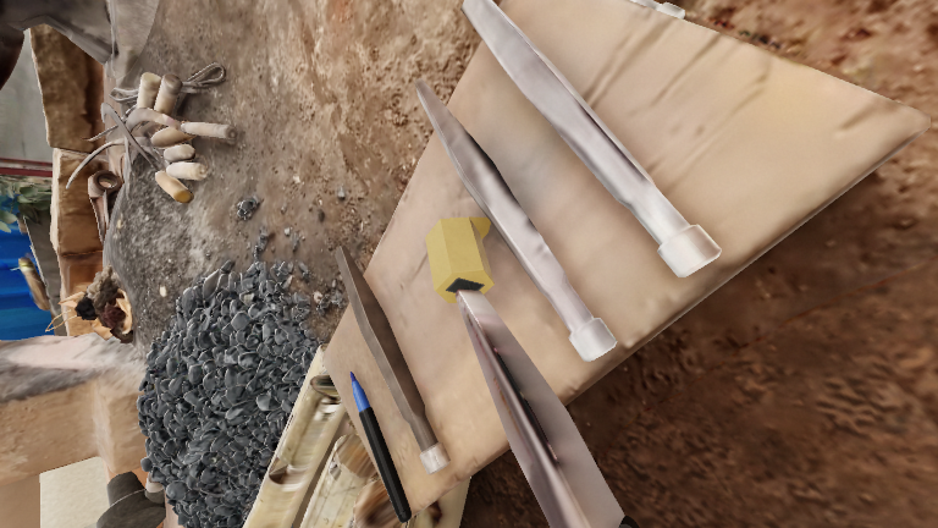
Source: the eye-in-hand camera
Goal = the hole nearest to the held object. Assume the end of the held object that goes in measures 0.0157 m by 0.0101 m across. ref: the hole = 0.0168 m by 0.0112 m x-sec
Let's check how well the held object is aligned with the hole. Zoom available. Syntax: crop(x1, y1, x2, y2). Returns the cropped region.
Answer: crop(380, 210, 560, 390)
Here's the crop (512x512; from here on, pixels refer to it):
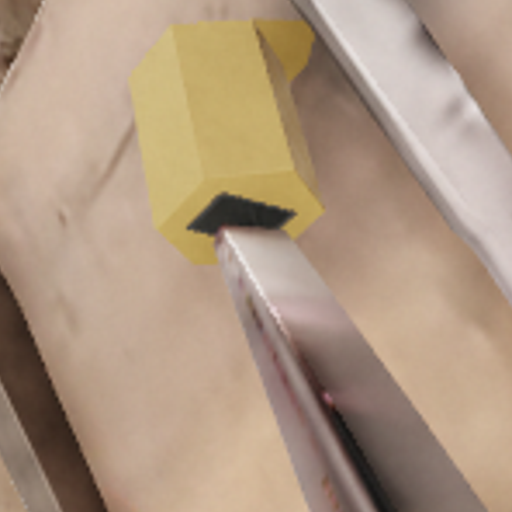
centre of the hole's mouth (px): (241, 220)
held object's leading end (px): (248, 235)
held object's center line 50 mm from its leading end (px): (350, 429)
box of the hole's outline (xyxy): [191, 195, 291, 243]
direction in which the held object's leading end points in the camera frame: [-0.32, -0.55, 0.77]
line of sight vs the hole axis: 57 degrees
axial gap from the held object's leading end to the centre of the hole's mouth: 4.9 mm
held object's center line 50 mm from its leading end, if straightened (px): (307, 484)
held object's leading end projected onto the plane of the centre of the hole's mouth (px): (243, 215)
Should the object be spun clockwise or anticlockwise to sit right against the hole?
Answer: clockwise
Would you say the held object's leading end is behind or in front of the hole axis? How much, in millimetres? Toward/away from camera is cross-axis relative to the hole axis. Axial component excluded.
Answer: in front, 1.8 mm
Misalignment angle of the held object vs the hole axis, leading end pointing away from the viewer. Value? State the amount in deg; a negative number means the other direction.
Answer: 15
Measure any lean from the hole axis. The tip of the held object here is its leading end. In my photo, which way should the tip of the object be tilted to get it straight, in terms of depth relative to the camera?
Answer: Toward the camera
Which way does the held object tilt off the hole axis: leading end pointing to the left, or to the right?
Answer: left
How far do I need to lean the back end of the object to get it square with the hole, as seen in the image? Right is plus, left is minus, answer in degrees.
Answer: -10°
